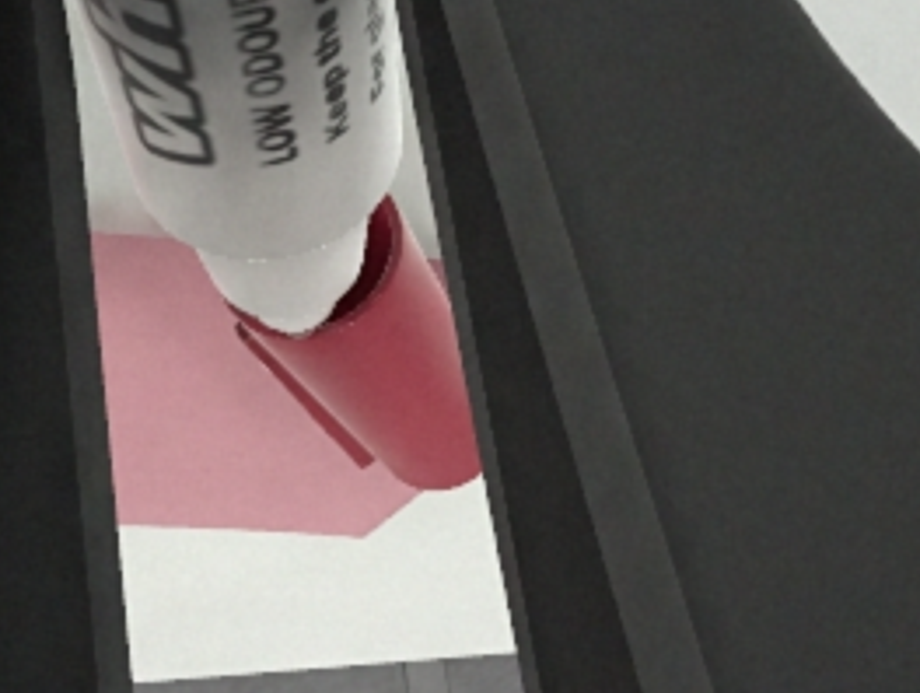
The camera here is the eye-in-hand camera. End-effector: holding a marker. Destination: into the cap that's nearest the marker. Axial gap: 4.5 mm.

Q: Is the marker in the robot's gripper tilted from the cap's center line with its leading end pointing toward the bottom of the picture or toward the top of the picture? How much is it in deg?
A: Down, 4°
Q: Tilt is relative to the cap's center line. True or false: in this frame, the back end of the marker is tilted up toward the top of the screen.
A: True
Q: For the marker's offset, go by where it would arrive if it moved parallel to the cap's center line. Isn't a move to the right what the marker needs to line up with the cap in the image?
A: No
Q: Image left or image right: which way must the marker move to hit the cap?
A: Image left
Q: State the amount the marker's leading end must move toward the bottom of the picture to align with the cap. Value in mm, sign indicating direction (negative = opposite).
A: -9.3
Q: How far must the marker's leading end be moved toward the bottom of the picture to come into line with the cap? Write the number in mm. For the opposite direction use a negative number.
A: -9.3
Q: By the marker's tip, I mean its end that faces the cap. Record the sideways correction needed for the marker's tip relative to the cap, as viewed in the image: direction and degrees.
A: Right, 13°
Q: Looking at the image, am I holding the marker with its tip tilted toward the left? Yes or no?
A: Yes
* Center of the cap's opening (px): (305, 246)
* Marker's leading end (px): (301, 334)
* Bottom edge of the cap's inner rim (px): (308, 327)
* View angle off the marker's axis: 27°
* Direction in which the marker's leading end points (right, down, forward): [0.13, 0.53, 0.83]
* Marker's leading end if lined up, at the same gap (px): (287, 222)
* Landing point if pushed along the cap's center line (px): (319, 355)
